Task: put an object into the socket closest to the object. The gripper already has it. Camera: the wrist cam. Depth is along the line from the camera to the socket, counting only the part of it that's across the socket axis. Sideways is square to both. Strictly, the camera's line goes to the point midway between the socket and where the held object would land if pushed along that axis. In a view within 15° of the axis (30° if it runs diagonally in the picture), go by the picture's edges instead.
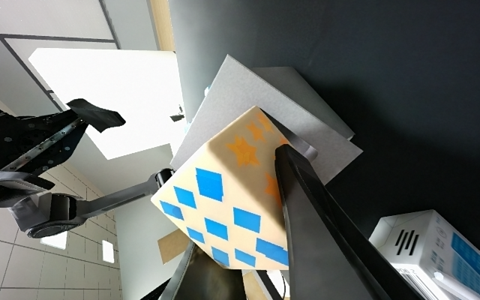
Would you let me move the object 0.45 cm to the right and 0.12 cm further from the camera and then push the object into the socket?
No. Swing the object's rear end 16° nearer to the camera, pivoting on its leading end. Turn it 13° anticlockwise, as seen from its rear end. Then make that move, and push it straight in.
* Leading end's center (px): (255, 158)
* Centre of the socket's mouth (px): (262, 158)
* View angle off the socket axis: 18°
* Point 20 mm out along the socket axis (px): (258, 166)
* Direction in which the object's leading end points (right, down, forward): [0.37, -0.46, 0.81]
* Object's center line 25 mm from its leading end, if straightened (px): (248, 171)
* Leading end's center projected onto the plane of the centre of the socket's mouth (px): (257, 154)
